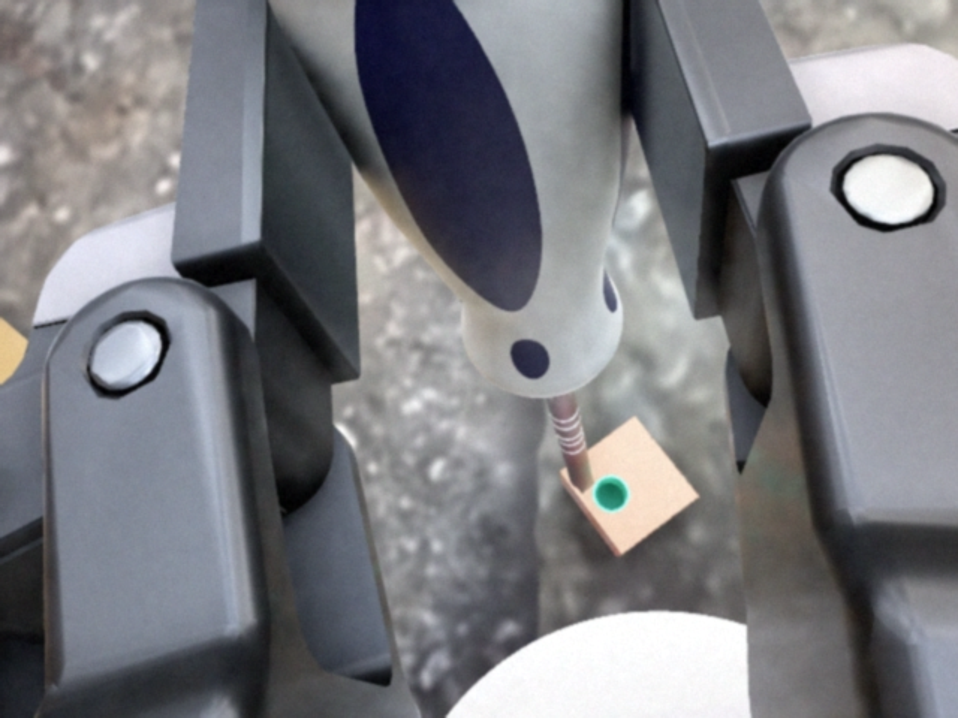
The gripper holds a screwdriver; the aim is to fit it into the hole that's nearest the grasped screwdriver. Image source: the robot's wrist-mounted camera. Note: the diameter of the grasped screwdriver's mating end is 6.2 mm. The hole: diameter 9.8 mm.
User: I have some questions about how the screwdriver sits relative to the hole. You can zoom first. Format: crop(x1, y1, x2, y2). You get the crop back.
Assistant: crop(500, 400, 650, 550)
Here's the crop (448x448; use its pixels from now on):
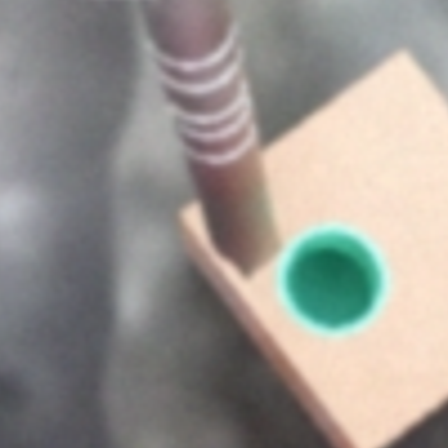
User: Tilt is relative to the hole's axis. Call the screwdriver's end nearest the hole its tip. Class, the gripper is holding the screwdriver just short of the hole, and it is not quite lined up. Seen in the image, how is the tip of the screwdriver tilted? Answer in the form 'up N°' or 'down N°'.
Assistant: down 10°
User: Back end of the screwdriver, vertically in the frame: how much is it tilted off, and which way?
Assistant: 10°, up
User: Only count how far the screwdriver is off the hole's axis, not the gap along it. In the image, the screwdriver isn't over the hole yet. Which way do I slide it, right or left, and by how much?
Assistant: Right, 8.3 mm
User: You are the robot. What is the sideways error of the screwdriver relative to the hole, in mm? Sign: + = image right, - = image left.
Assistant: -8.3 mm
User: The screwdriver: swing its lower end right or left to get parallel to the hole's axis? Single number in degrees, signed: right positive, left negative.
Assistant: -4
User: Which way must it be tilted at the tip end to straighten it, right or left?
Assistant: left
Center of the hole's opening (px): (332,279)
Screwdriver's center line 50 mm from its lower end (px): (209,101)
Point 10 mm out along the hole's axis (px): (336,271)
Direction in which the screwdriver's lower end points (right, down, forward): [0.18, 0.41, 0.89]
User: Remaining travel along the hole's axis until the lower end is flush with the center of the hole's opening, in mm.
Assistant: Hard to tell when looking along the axis: roughly 11 to 37 mm. A look from the side would settle it.
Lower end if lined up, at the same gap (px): (339,264)
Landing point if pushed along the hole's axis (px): (251,284)
